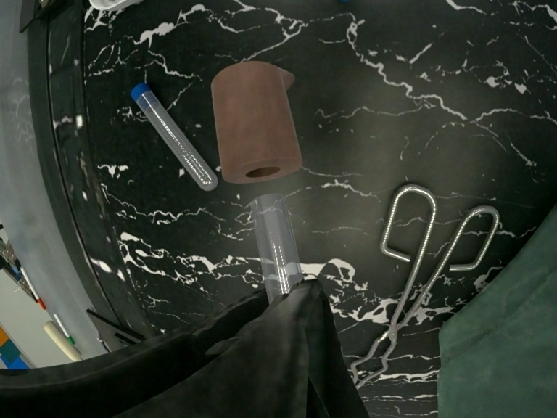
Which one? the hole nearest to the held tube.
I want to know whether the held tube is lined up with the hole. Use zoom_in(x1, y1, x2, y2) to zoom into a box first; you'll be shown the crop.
zoom_in(140, 120, 340, 320)
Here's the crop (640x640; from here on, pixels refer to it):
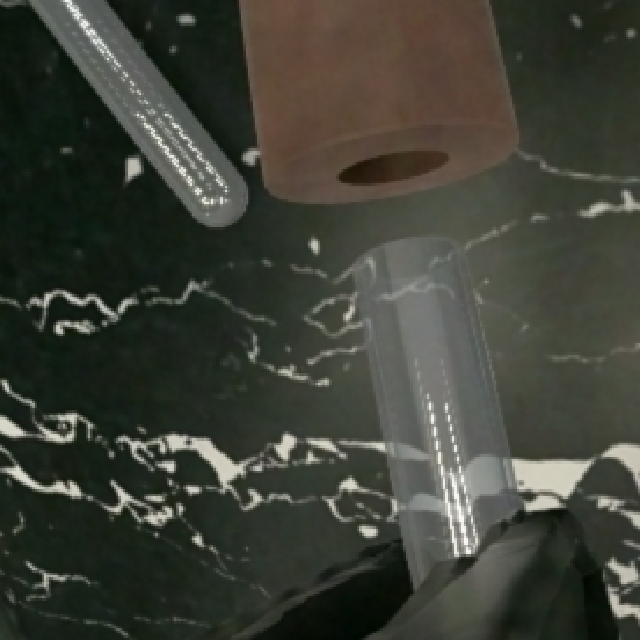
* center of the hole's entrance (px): (393, 168)
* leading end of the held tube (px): (408, 260)
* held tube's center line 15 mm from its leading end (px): (436, 395)
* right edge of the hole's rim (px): (449, 158)
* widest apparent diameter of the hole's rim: 113 px
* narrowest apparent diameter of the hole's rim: 28 px
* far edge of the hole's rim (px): (395, 181)
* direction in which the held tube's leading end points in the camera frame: [-0.20, -0.92, 0.33]
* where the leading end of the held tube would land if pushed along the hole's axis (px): (389, 158)
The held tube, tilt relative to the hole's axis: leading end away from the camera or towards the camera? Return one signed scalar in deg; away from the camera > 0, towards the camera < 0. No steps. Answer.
14
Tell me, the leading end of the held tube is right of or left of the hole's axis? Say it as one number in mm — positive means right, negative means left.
0
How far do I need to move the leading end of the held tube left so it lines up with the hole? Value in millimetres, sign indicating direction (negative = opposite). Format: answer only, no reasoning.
0
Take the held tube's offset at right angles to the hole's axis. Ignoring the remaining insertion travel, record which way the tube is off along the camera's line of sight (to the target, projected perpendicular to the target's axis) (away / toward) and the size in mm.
Toward, 4 mm
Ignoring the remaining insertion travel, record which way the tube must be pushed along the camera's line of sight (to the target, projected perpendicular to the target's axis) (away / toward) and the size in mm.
Away, 4 mm
